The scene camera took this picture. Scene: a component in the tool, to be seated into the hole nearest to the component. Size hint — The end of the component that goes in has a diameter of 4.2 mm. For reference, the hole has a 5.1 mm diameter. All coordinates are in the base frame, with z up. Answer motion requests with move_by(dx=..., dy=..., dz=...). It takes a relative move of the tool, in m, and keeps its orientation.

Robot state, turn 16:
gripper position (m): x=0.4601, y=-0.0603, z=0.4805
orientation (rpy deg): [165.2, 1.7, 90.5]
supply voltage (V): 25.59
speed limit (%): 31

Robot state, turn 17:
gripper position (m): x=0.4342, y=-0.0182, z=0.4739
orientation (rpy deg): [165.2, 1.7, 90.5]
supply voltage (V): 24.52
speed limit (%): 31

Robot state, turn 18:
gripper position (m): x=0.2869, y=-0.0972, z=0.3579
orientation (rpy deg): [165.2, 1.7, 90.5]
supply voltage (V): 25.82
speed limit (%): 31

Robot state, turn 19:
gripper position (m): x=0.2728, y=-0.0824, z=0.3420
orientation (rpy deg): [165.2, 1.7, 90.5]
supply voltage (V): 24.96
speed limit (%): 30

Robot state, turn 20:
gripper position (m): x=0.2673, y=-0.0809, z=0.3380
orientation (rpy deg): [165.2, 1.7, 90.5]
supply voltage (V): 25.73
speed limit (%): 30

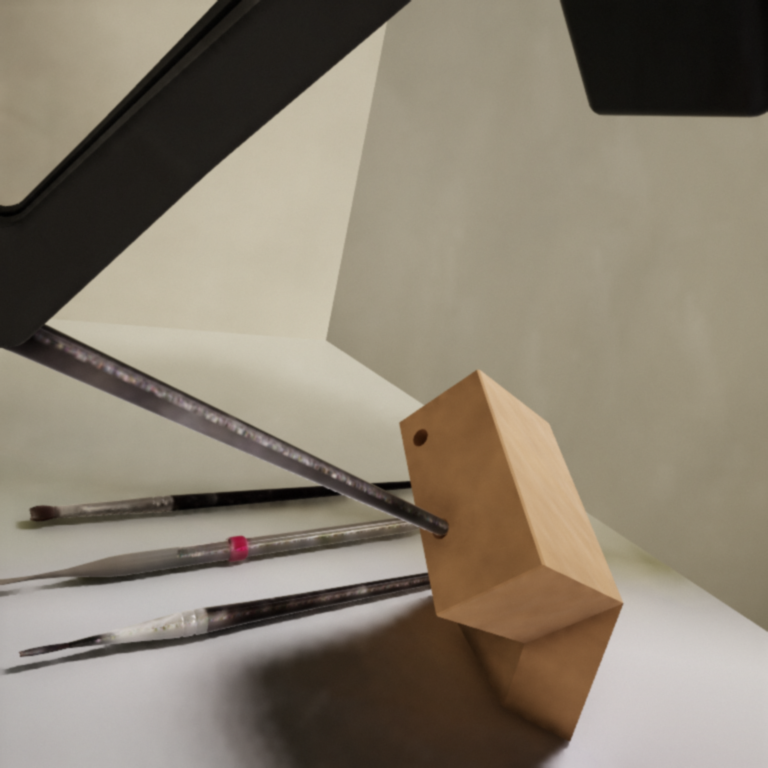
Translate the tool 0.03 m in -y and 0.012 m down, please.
move_by(dx=0.0000, dy=-0.0300, dz=-0.0120)
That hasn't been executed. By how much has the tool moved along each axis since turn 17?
x=-0.1669, y=-0.0627, z=-0.1359
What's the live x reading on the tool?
0.2673
